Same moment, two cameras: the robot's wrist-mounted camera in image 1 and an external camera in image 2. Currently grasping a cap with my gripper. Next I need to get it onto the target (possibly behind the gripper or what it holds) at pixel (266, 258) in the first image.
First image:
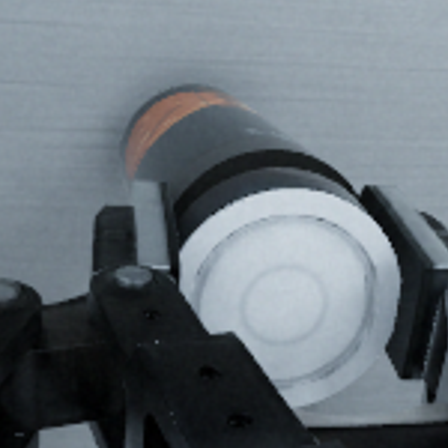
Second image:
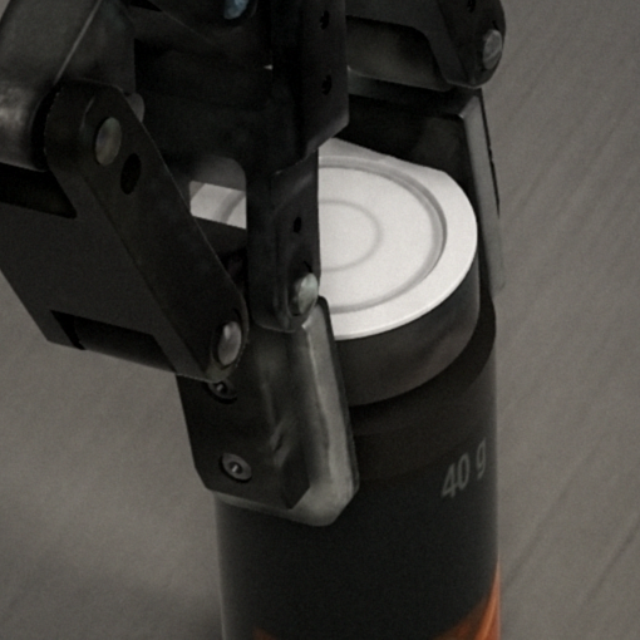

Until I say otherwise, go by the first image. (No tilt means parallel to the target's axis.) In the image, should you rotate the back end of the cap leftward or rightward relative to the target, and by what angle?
Rightward, 4°

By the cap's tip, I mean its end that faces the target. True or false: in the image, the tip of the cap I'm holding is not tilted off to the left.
True

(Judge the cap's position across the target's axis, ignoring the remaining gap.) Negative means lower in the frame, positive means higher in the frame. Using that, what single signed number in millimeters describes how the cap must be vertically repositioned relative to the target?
+2.4 mm

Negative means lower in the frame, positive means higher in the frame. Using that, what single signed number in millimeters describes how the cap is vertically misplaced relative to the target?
-2.4 mm

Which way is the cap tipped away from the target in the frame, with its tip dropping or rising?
rising
